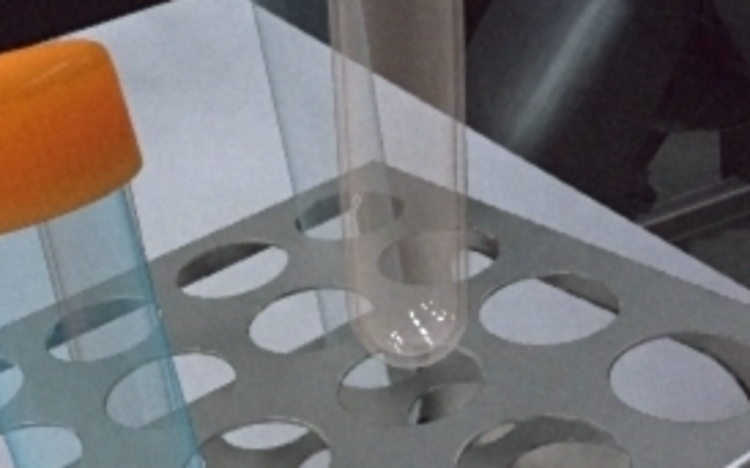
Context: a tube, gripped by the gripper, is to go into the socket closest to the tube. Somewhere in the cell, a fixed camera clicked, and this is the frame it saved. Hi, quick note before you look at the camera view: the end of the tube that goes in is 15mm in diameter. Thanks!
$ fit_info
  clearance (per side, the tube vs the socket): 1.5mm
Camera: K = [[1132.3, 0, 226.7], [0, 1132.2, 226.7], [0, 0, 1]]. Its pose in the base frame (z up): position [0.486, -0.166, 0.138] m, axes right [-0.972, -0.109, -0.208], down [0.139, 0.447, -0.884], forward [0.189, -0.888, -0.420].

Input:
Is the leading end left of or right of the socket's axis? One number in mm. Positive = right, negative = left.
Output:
0.4
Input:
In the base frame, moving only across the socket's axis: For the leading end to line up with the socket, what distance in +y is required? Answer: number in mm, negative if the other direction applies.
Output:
0.6
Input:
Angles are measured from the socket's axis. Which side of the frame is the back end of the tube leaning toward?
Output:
Right
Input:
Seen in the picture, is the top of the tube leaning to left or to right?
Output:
right
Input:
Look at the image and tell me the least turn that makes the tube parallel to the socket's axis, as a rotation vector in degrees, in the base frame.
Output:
[-6, 6, 0]
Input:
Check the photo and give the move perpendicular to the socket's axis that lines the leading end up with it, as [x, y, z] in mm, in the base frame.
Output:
[0.4, 0.6, 0.0]
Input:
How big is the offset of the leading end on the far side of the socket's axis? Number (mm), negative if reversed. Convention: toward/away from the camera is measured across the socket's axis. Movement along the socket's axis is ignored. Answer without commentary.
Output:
0.5
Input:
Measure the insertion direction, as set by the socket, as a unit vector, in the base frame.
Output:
[0.00, 0.00, -1.00]
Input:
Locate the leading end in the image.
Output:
[409, 361]
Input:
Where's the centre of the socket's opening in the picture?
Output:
[409, 381]
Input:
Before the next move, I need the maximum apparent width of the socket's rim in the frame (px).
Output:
145
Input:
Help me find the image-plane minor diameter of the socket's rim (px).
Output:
82
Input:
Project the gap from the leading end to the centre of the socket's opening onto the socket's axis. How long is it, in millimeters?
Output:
2.7 mm
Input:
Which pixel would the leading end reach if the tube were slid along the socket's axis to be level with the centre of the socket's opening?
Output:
[412, 379]
